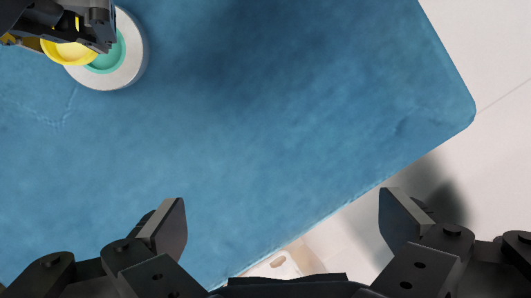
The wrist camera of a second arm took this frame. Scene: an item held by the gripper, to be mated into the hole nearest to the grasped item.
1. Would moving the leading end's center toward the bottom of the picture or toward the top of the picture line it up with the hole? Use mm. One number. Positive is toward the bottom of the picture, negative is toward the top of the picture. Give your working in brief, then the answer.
Leading end at (77,43), hole at (99,46)
Gap along the axis ≈ 32.1 mm
Pushed straight in, it lands at (95,45)
Its miss has a component of 1.4 px toward the top of the picture
Scale that way ≈ 1.02 px/mm
Offset = 1.4 / 1.02 = 1.4 mm
Final answer: +1.4
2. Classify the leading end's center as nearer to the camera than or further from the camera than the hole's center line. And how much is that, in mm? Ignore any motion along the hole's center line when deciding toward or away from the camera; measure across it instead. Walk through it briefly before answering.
Leading end at (77,43), hole at (99,46)
Gap along the axis ≈ 32.1 mm
Pushed straight in, it lands at (95,45)
Its miss has a component of 3.8 px further from the camera
Scale that way ≈ 0.99 px/mm
Offset = 3.8 / 0.99 = 3.8 mm
Final answer: 3.8 mm further
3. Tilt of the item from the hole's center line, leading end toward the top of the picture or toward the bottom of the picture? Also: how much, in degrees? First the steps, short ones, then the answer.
Leading end at (77,43)
10 mm back along its center line: (72,40)
If it were straight, that would be at (71,42)
The difference has a component of 2.5 px toward the top of the picture
At about 1.17 px/mm, that's 2.5 / 1.17 = 2.1 mm
Its tail end leans asin(2.1 / 10) = 12° that way, so its leading end points toward the bottom of the picture
Final answer: 12° down
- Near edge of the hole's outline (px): (121,48)
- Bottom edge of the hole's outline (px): (100,69)
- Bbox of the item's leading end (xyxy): [54, 20, 101, 66]
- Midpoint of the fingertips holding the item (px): (72,41)
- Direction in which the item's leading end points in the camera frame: [-0.07, -0.04, 1.00]
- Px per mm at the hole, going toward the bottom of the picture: 1.0
